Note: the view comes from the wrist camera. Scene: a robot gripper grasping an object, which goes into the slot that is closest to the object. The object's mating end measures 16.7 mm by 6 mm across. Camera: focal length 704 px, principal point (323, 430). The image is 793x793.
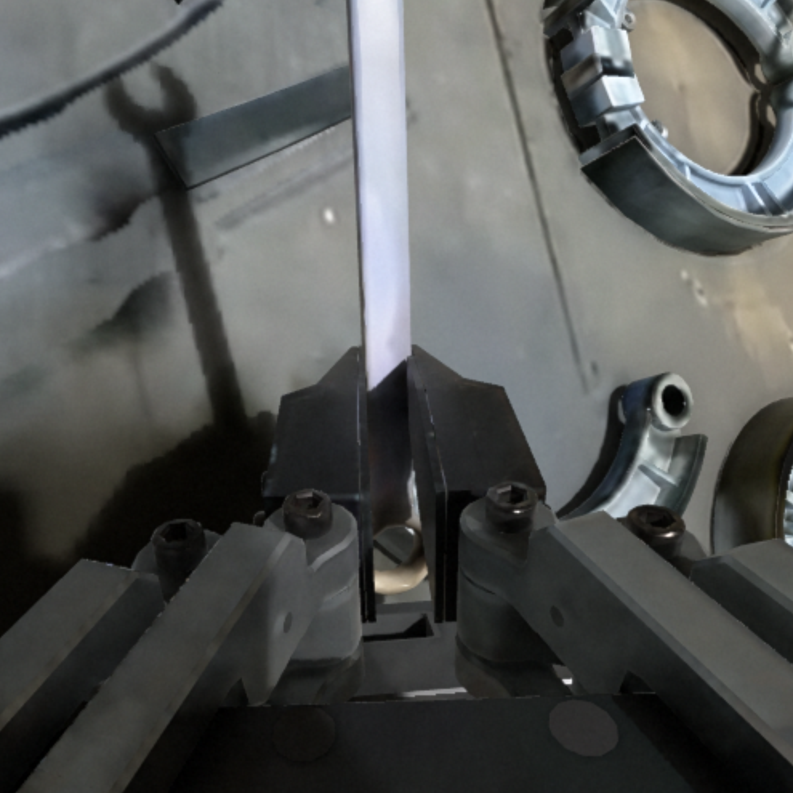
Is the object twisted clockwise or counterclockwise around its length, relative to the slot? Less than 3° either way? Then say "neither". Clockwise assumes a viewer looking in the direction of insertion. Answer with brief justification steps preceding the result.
Across its leading end, its midline runs from (366, 592) to (415, 583)
Matched to the slot, that would run from (365, 589) to (416, 586)
So it's rolled about 11° counterclockwise
So: Counterclockwise
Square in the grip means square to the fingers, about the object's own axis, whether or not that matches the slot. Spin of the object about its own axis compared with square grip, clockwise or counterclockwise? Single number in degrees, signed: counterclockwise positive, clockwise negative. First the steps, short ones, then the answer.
Across its leading end, its midline runs from (366, 592) to (415, 583)
Square in the fingers, that would run from (365, 588) to (417, 587)
So it's rolled about 17° counterclockwise
So: 17
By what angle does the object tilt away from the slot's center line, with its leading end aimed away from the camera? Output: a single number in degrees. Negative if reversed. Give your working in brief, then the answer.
If it were straight, the object would be seen about 62° from end-on
It's seen about 61° from end-on
Its tail end leans 62 - 61 = 1° closer to the camera, so its leading end points farther from the camera
So: 1
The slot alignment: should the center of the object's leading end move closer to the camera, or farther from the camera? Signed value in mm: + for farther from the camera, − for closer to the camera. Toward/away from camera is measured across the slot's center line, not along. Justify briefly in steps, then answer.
Leading end at (391, 587), slot at (379, 627)
Gap along the axis ≈ 8.7 mm
Pushed straight in, it lands at (392, 627)
Its miss has a component of 0.1 px closer to the camera
Scale that way ≈ 2.69 px/mm
Offset = 0.1 / 2.69 = 0.0 mm
So: 0.0
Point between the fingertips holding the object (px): (383, 356)
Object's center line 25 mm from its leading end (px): (388, 466)
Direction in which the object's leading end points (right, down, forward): [0.05, 0.96, 0.28]
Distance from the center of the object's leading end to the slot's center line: 2.5 mm
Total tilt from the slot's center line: 2°
